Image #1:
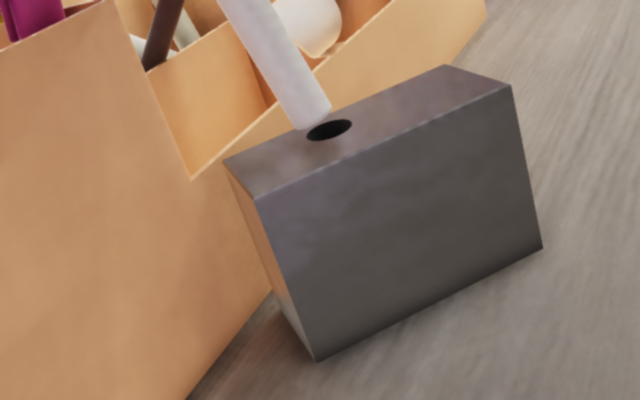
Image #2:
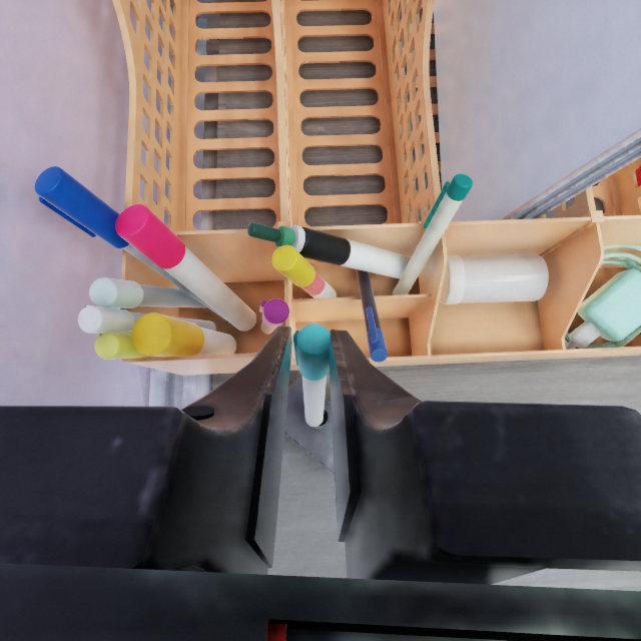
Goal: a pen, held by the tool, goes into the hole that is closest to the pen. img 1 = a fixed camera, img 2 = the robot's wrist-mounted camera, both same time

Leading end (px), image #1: (315, 120)
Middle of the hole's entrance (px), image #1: (329, 129)
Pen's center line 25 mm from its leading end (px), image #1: (257, 24)
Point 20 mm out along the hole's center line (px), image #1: (303, 49)
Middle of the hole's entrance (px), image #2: (320, 418)
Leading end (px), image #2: (314, 418)
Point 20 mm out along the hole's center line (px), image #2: (320, 420)
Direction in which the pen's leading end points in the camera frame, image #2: [-0.01, 0.45, 0.89]
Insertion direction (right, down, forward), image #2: [-0.02, 0.19, 0.98]
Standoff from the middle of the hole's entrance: 4.2 mm
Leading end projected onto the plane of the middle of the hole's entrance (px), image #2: (314, 418)
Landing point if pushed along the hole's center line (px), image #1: (320, 136)

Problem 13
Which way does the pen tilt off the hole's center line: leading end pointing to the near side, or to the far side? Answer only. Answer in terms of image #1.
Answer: Near side

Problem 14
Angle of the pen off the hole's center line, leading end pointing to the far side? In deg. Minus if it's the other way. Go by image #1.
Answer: -9

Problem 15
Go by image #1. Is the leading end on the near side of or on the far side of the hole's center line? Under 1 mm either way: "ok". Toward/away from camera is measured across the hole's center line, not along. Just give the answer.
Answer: Near side

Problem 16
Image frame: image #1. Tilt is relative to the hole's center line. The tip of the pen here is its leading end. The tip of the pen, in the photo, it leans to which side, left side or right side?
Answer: right
